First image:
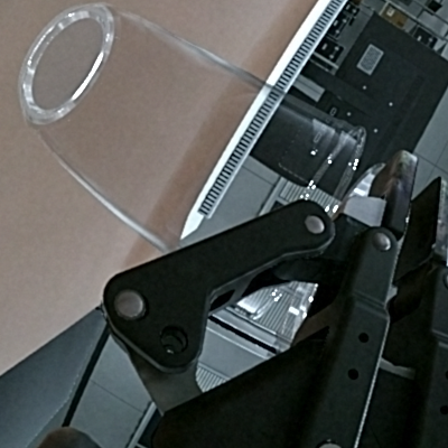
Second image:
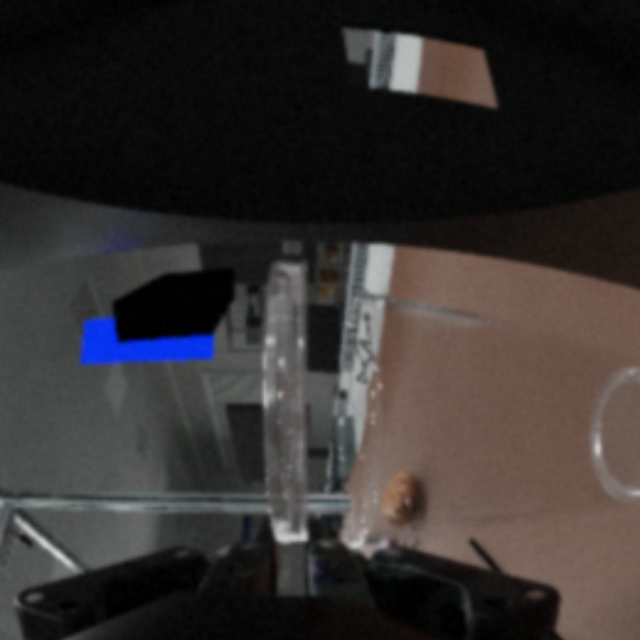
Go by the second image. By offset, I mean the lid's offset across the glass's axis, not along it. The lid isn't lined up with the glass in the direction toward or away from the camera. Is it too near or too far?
Too near
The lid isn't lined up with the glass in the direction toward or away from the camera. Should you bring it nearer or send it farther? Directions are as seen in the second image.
Farther
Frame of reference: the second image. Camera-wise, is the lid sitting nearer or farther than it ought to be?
nearer
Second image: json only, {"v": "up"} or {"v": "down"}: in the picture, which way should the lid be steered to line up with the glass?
{"v": "down"}
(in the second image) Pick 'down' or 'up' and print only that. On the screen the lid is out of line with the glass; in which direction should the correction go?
down
